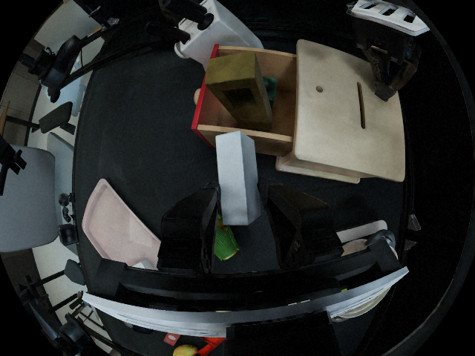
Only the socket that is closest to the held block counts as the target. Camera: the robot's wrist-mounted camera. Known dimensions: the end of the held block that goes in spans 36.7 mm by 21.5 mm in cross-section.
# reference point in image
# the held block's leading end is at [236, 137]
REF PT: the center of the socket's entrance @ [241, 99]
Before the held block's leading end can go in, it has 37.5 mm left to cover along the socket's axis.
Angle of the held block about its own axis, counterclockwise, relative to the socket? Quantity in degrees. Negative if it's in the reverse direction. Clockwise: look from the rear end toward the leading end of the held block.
6
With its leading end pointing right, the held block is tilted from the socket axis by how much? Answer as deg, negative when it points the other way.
-7
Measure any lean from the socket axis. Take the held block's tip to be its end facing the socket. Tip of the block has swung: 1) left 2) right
1
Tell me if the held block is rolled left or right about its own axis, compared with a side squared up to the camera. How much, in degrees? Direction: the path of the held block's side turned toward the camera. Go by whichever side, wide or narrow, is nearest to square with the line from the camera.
22 deg left
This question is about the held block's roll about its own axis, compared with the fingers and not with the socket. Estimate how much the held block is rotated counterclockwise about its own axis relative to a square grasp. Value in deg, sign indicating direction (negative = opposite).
26
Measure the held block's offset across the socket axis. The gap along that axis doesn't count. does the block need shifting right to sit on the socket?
yes
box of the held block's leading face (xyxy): [214, 130, 254, 143]
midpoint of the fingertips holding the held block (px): [239, 180]
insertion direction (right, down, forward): [0.04, -1.00, 0.03]
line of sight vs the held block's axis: 75 deg
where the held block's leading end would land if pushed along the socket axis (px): [238, 99]
